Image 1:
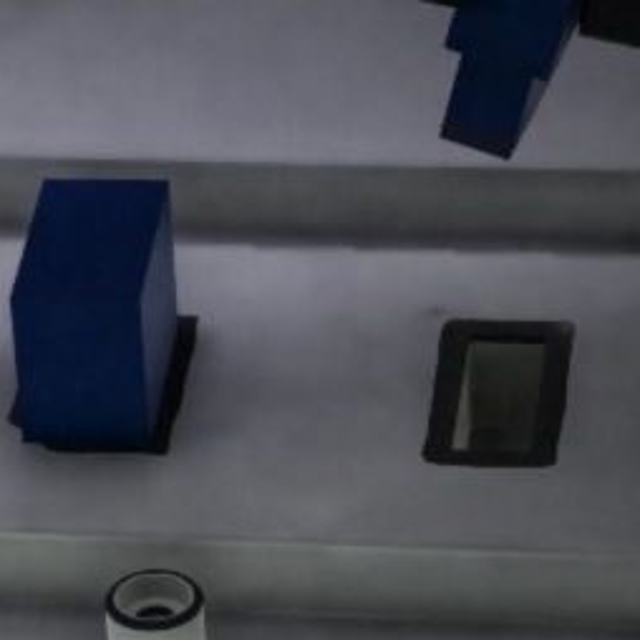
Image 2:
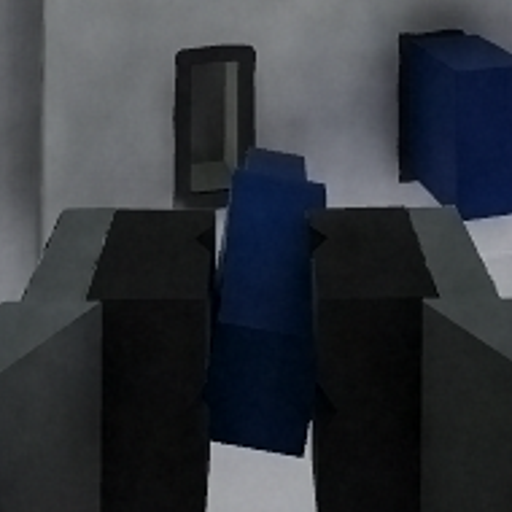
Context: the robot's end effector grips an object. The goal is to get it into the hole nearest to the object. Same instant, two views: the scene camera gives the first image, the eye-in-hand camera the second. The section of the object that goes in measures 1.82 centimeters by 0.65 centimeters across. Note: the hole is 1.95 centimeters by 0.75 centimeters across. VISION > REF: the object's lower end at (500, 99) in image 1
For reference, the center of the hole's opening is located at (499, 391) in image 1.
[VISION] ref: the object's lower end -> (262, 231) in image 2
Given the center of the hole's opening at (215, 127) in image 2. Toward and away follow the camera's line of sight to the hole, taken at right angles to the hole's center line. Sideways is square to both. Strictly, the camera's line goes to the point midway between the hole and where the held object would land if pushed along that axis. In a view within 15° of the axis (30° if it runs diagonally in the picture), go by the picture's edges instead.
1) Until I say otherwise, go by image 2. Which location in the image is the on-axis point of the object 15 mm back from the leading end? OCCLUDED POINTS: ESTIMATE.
(261, 310)

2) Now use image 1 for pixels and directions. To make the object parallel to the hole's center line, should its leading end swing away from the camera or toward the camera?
toward

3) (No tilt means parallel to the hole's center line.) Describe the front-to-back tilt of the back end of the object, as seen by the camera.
Leaning toward the camera

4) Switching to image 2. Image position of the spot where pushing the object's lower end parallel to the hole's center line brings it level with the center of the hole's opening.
(211, 127)

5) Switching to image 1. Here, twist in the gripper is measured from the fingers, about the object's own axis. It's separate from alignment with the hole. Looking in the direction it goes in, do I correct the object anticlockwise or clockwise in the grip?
anticlockwise

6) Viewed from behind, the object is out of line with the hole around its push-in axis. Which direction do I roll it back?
Counterclockwise

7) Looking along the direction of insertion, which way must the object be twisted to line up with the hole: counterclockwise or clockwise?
counterclockwise

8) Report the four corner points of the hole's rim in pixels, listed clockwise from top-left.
(468, 333), (547, 335), (531, 452), (449, 450)

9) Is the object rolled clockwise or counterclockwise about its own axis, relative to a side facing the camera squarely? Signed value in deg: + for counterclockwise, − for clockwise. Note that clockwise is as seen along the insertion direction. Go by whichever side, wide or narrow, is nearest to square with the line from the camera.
-6.4

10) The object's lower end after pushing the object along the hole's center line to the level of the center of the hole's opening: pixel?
(504, 392)

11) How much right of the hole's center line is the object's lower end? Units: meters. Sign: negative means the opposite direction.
0.000

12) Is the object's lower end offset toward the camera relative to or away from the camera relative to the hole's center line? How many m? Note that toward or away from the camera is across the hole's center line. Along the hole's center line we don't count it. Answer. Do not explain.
0.000 m

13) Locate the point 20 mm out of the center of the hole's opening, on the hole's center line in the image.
(496, 206)

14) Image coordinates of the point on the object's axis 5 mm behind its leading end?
(513, 52)

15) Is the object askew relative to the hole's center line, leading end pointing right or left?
left

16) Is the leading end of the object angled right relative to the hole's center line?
no
